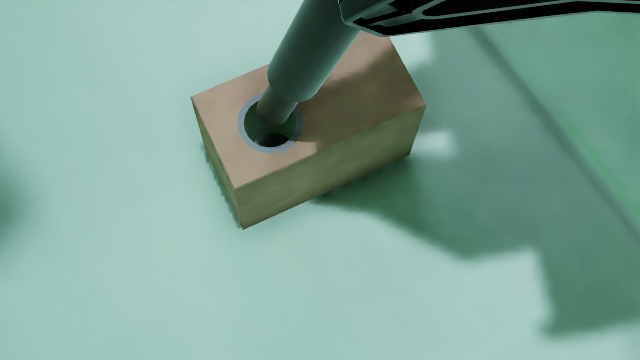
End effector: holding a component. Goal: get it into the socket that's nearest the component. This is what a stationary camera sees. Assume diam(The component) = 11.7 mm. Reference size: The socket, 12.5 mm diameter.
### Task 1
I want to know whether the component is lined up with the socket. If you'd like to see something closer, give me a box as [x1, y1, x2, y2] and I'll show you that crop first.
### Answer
[190, 0, 370, 180]
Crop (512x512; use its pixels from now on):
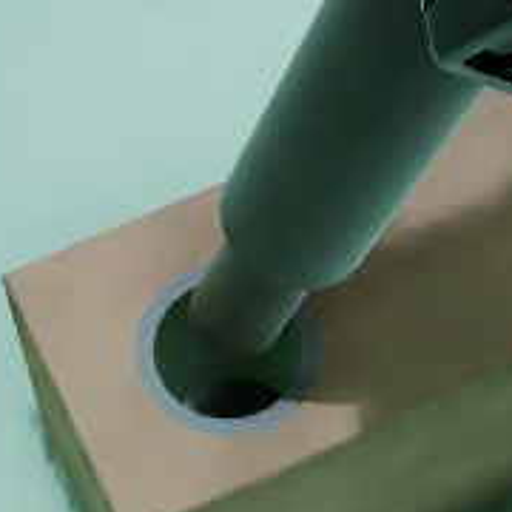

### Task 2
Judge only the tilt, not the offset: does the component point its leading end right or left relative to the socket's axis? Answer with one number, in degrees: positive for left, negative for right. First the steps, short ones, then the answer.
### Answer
Leading end at (233, 317)
30 mm back along its center line: (317, 182)
If it were straight, that would be at (221, 160)
The difference has a component of 94.0 px right
At about 13.87 px/mm, that's 94.0 / 13.87 = 6.8 mm
Its tail end leans asin(6.8 / 30) = 13° that way, so its leading end points left
Answer: 13

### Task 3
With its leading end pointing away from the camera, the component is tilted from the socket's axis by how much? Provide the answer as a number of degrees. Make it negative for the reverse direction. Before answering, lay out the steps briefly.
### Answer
Leading end at (233, 317)
30 mm back along its center line: (317, 182)
If it were straight, that would be at (221, 160)
The difference has a component of 23.9 px toward the camera
At about 12.66 px/mm, that's 23.9 / 12.66 = 1.9 mm
Its tail end leans asin(1.9 / 30) = 4° that way, so its leading end points away from the camera
Answer: 4

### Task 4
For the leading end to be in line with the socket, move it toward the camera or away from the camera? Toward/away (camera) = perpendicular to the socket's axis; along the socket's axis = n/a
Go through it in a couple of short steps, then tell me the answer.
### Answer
Leading end at (233, 317), socket at (228, 348)
Gap along the axis ≈ 3.3 mm
Pushed straight in, it lands at (234, 331)
Its miss has a component of 16.2 px away from the camera
Scale that way ≈ 11.1 px/mm
Offset = 16.2 / 11.1 = 1.5 mm
Answer: Toward
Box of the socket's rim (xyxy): [153, 279, 303, 419]
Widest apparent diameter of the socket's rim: 150 px
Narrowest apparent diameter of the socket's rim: 139 px
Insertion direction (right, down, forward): [-0.02, 0.31, 0.95]
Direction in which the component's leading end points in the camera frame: [-0.25, 0.25, 0.93]
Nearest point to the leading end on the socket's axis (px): (227, 334)
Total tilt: 14°
